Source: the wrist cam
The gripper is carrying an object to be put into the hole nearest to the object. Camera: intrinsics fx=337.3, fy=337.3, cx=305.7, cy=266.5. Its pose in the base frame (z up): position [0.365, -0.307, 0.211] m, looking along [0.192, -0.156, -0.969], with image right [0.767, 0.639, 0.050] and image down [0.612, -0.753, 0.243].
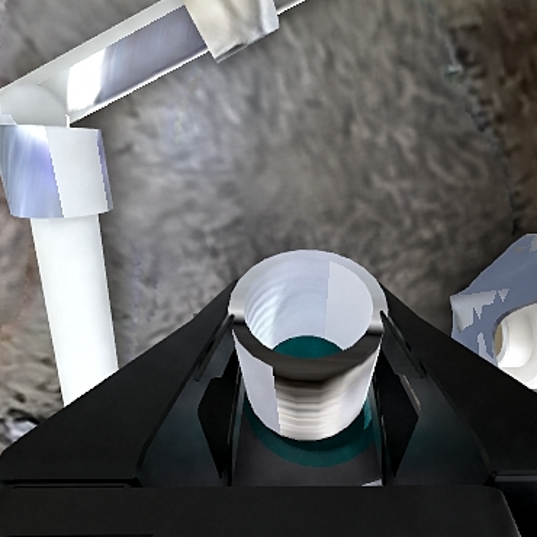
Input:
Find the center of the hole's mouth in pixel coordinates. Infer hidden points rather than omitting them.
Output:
[315, 385]
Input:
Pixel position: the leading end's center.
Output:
[307, 376]
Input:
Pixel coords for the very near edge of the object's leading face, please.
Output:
[296, 440]
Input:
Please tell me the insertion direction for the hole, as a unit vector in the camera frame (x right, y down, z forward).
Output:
[-0.06, 0.72, 0.70]
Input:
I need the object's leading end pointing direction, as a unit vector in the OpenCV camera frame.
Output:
[-0.01, 0.72, 0.69]
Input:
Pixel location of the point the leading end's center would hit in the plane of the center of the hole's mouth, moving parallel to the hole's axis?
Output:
[306, 385]
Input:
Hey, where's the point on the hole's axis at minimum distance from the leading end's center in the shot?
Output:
[316, 377]
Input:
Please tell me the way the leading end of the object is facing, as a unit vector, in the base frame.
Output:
[0.57, -0.66, -0.49]
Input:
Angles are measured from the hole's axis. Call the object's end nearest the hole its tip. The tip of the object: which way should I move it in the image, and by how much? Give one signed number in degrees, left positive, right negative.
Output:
3.2°
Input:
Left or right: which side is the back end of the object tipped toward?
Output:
Left
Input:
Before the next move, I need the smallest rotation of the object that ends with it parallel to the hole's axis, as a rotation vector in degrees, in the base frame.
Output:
[0, 2, -3]
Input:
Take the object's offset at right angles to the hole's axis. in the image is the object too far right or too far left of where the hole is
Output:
too far left
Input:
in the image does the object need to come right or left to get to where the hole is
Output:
right
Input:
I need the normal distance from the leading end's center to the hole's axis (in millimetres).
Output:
3.6 mm
